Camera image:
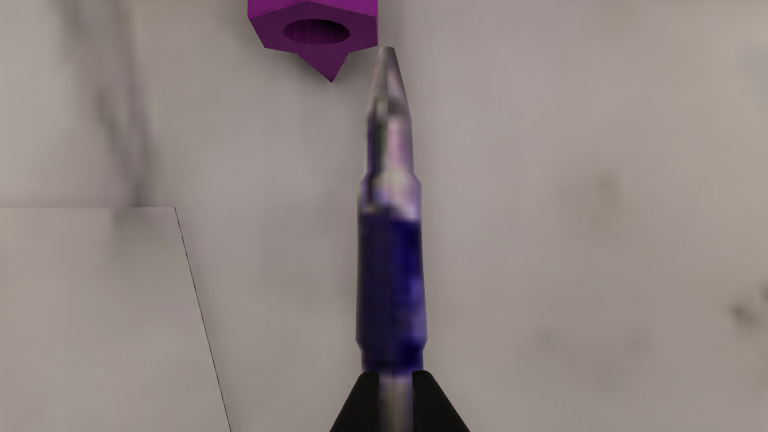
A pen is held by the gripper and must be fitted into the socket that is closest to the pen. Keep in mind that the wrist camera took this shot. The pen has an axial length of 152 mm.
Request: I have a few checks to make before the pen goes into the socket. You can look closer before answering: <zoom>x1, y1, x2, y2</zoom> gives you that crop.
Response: <zoom>190, 0, 530, 340</zoom>
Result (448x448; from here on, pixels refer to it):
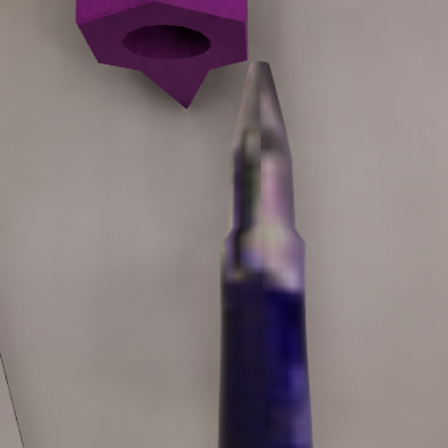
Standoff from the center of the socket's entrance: 6 mm
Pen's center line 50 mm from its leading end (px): (267, 412)
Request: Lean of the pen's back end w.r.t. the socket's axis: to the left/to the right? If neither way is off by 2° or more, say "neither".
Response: neither
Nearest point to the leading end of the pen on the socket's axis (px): (167, 78)
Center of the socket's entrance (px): (167, 43)
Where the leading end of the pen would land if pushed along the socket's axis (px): (258, 27)
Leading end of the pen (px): (259, 64)
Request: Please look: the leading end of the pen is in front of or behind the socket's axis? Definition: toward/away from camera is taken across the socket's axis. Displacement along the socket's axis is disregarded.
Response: In front
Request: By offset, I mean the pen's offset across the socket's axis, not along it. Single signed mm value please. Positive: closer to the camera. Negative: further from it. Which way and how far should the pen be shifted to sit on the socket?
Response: -6
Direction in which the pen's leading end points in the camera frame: [-0.02, -1.00, 0.08]
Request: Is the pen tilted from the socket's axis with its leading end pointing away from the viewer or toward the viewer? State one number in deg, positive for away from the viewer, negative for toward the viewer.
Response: -1
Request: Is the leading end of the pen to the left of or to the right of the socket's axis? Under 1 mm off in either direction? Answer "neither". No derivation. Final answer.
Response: Right
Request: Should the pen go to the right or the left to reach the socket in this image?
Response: The left
